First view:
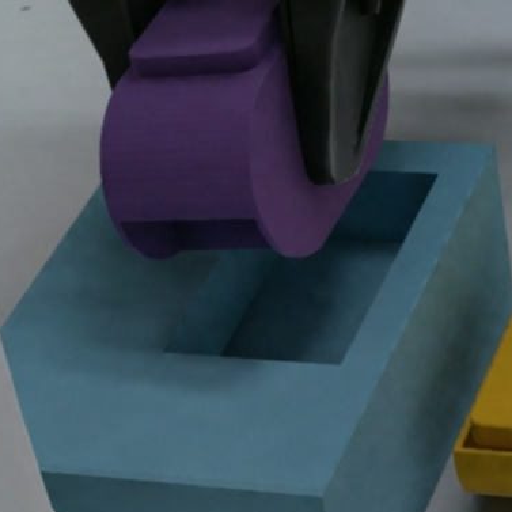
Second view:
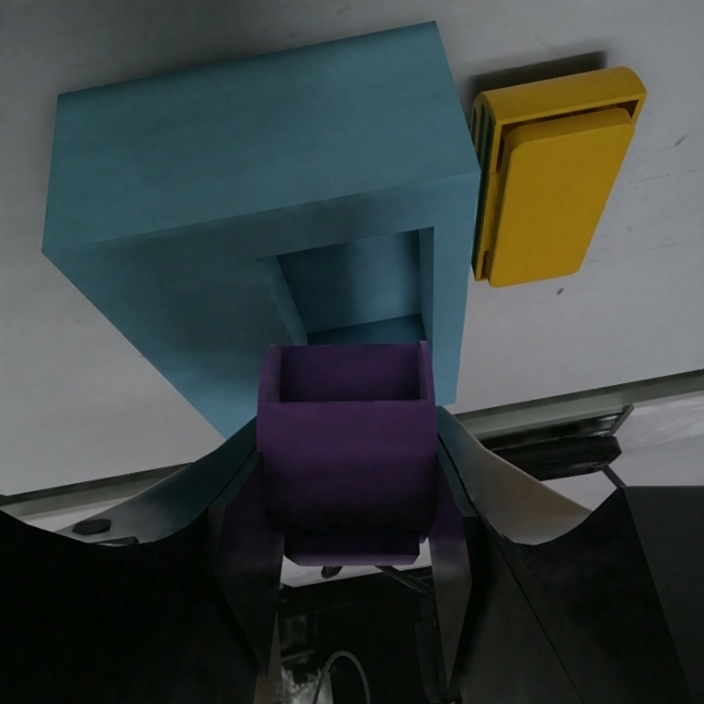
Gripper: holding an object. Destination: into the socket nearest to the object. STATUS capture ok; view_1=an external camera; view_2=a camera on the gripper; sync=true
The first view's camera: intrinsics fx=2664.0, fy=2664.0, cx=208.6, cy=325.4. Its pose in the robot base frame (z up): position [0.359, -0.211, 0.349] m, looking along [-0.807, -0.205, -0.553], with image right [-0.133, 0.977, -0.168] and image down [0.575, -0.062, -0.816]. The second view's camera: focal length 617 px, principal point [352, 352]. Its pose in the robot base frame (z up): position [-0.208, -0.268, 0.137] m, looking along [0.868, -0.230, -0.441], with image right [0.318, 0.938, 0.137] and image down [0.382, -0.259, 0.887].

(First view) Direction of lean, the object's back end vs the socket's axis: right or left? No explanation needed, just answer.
Left

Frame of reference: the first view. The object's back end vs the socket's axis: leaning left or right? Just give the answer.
Left

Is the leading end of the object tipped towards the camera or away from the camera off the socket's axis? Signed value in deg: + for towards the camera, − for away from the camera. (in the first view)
1

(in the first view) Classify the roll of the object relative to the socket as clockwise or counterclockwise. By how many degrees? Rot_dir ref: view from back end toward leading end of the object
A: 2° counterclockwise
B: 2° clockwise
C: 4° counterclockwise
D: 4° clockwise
D

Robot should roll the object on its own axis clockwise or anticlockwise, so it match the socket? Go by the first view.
anticlockwise

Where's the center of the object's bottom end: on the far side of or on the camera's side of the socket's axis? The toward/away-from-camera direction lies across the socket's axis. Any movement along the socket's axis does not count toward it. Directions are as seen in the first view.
Far side
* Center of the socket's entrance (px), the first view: [305, 259]
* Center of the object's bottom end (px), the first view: [277, 202]
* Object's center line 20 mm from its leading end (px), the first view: [247, 117]
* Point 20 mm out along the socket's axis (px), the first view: [290, 174]
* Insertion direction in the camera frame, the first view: [0.17, 0.82, 0.55]
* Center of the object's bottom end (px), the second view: [351, 370]
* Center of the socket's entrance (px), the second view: [361, 322]
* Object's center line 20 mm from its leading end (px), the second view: [352, 453]
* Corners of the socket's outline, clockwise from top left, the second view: [255, 258], [434, 226], [432, 365], [312, 386]
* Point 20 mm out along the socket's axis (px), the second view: [373, 396]
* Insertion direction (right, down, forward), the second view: [-0.14, -0.89, 0.44]
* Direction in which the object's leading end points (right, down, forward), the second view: [-0.01, -0.92, 0.40]
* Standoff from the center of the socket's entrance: 12.8 mm
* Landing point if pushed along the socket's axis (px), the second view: [344, 323]
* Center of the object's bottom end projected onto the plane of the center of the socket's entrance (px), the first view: [287, 256]

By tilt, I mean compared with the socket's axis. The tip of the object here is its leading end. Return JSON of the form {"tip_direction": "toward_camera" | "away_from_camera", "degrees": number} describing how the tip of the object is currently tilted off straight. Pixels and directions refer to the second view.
{"tip_direction": "toward_camera", "degrees": 3}

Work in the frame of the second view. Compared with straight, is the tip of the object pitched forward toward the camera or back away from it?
The tip is pitched forward toward the camera.
